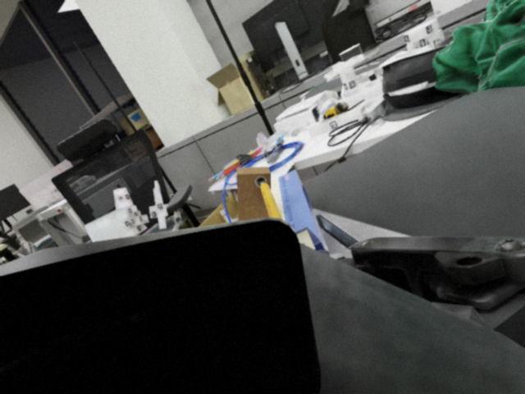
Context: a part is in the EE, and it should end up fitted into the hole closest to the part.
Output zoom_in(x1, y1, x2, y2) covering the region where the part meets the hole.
zoom_in(210, 120, 310, 220)
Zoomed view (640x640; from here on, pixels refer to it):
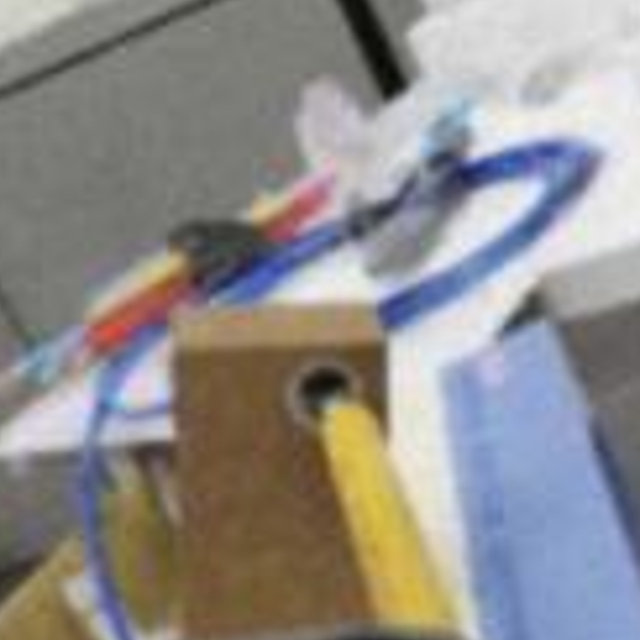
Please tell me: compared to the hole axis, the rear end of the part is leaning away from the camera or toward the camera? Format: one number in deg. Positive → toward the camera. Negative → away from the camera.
1
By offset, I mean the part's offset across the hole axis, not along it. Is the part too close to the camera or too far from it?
Too far
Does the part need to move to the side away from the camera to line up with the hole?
No
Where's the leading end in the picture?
(342, 409)
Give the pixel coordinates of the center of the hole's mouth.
(325, 395)
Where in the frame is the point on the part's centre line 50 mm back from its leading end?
(377, 507)
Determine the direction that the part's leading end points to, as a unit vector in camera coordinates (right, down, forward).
[-0.08, -0.27, 0.96]
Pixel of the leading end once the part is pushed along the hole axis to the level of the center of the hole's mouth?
(340, 404)
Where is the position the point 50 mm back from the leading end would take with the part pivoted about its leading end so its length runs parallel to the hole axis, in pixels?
(374, 518)
